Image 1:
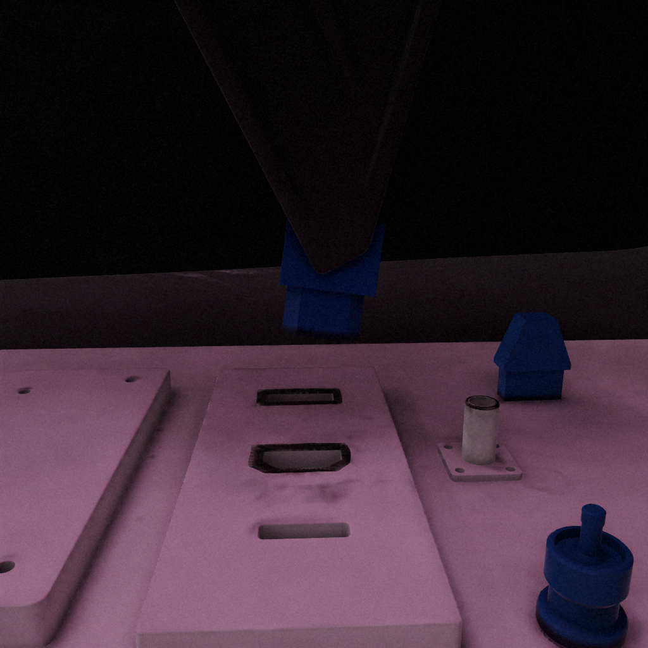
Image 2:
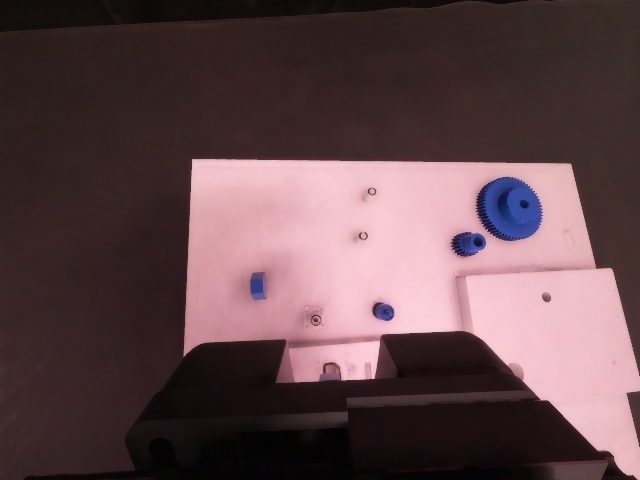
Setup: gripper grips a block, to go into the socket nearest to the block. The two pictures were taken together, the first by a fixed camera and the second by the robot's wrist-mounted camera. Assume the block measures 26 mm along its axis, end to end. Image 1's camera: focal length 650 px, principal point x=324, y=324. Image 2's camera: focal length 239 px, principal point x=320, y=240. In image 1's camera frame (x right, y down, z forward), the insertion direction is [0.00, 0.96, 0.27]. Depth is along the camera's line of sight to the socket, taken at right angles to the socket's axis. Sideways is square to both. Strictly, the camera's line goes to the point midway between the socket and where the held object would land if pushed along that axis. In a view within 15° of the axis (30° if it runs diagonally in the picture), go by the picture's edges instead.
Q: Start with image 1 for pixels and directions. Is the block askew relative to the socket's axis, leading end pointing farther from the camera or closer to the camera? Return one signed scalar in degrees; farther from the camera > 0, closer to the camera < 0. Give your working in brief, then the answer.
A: If it were straight, the block would be seen about 73° from end-on
It's seen about 81° from end-on
Its back end leans 81 - 73 = 8° farther from the camera, so its leading end points closer to the camera
=> -8
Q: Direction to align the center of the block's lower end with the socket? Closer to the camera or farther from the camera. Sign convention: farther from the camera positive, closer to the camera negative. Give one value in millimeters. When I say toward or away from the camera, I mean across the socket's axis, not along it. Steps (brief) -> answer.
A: Image 1: leading end at x=319, y=334, socket at x=302, y=457
Image 2: leading end at x=329, y=388, socket at x=332, y=377
Let g be the gap along the axis, d the offset away from image 1's camera, and s the offset to the right in image 1
s ≈ 4.3 mm
In image 1 it looks 27.4 mm out along the axis: 0.89 g + 0.46 d - 0.01 s = 27.4
In image 2 it looks -4.1 mm across the axis (right is positive): -0.92 d + 0.38 s = -4.1
Solving: g = 27.6 mm, d = 6.2 mm
=> -6.2
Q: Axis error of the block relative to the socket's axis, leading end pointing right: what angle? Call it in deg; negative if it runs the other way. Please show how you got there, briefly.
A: Leading end at x=319, y=334
10 mm back along its center line: x=325, y=291
If it were straight, that would be at x=319, y=291
The difference has a component of 6.1 px right
At about 4.45 px/mm, that's 6.1 / 4.45 = 1.4 mm
Its back end leans asin(1.4 / 10) = 8° that way, so its leading end points left
=> -8
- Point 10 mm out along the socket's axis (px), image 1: x=301, y=417
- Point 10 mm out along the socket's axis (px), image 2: x=334, y=383
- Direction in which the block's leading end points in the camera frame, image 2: [0.02, 0.30, 0.95]
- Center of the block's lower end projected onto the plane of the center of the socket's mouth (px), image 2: x=324, y=372
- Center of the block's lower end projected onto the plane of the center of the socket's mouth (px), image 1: x=320, y=445
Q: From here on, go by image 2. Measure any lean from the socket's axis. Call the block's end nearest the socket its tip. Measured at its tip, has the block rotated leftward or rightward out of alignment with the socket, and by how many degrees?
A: Rightward, 4°
